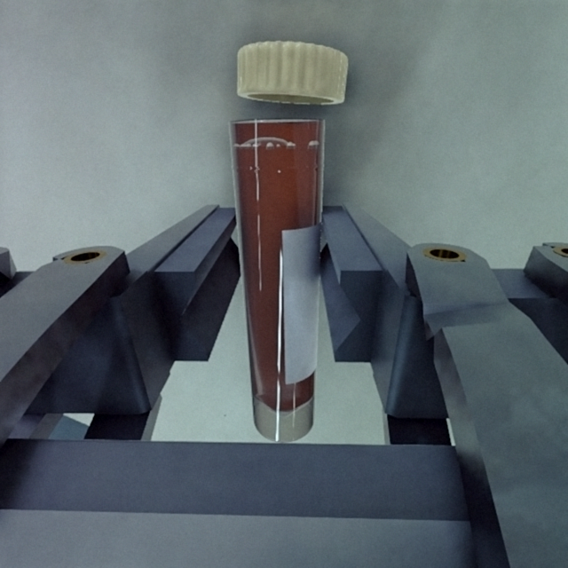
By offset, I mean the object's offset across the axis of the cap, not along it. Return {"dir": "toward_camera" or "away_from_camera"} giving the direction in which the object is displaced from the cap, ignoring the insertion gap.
{"dir": "toward_camera"}
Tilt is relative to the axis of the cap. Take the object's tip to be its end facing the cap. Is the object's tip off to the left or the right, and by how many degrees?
The left, 4°
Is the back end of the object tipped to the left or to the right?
right
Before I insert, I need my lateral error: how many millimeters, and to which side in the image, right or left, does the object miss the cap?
3.9 mm, left
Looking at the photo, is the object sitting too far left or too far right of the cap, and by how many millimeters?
Too far left, 3.9 mm
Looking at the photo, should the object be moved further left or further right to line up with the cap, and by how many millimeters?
Further right, 3.9 mm
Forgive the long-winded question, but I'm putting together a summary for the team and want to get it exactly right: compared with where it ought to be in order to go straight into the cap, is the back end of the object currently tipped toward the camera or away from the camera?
Toward
